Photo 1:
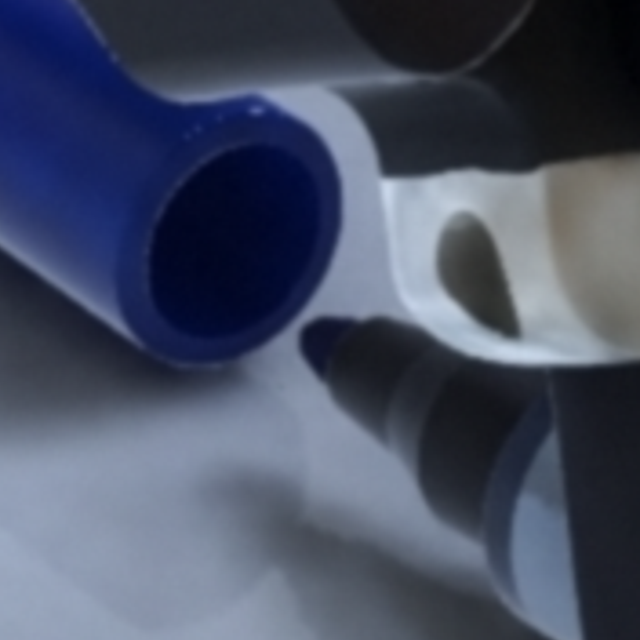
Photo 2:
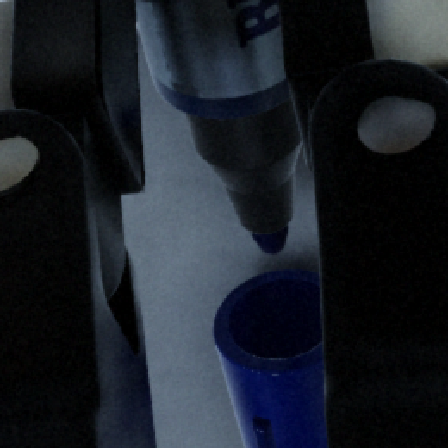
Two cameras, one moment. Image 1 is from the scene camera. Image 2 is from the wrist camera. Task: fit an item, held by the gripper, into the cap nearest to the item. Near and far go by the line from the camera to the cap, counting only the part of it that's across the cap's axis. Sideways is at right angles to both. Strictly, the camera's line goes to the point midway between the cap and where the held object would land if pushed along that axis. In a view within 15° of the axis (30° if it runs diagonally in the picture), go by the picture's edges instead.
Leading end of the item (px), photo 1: (306, 332)
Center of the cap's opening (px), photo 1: (233, 241)
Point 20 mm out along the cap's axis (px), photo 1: (417, 363)
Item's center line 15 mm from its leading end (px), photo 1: (445, 408)
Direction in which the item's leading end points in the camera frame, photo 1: [-0.56, -0.32, 0.76]
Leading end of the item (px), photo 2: (274, 251)
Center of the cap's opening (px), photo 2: (282, 317)
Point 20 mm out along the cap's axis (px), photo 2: (256, 199)
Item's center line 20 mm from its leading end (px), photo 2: (250, 134)
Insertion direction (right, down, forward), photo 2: [0.16, 0.75, 0.64]
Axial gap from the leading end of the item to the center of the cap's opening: 9.2 mm
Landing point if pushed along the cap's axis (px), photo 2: (285, 303)
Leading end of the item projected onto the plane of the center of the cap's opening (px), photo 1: (223, 276)
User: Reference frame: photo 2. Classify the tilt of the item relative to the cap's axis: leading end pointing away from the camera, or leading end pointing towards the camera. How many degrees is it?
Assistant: 5° away
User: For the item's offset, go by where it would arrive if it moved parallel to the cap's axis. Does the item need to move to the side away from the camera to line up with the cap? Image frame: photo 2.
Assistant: No
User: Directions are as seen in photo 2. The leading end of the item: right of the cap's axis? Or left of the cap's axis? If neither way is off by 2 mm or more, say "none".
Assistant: none
